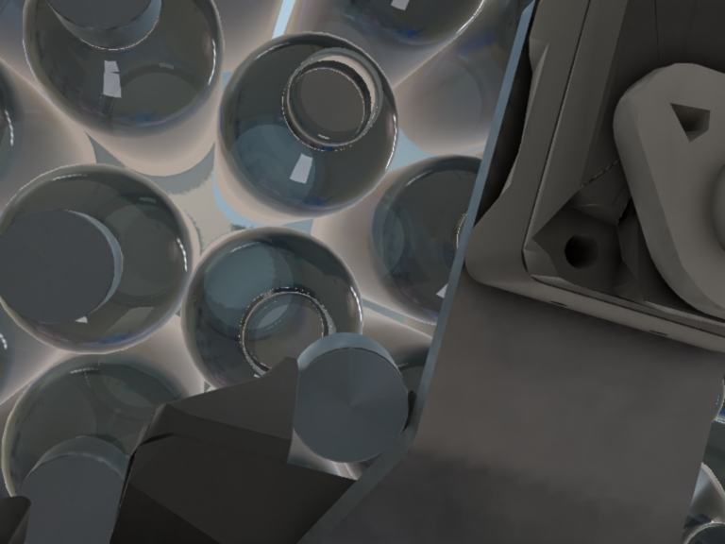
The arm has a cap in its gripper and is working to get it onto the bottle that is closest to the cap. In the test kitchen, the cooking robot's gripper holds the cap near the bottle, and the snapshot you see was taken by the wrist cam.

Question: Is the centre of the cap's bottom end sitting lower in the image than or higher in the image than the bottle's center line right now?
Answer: Lower

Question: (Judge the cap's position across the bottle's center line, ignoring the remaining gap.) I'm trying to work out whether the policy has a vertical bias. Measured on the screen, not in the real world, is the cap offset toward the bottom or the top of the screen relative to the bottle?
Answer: Bottom
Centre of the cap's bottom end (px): [344, 386]

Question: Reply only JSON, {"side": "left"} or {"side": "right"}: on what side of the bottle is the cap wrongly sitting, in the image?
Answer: {"side": "right"}
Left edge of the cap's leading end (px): [289, 386]
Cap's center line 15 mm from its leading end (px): [349, 404]

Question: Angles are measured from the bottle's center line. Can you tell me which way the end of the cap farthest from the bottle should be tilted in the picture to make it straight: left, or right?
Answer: Right

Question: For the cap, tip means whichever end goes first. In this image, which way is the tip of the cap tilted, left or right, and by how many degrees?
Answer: Right, 6 degrees

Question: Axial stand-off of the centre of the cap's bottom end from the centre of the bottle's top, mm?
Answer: Can't tell exactly when looking along the axis: about 0 to 17 mm. A side view would help.
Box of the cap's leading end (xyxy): [290, 332, 398, 438]

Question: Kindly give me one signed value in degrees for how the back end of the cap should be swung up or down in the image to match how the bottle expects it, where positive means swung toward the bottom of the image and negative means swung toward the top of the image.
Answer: -5°

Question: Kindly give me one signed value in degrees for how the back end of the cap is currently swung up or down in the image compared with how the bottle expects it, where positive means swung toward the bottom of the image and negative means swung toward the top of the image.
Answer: +5°
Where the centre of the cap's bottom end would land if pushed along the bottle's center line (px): [337, 377]
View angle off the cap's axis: 17°
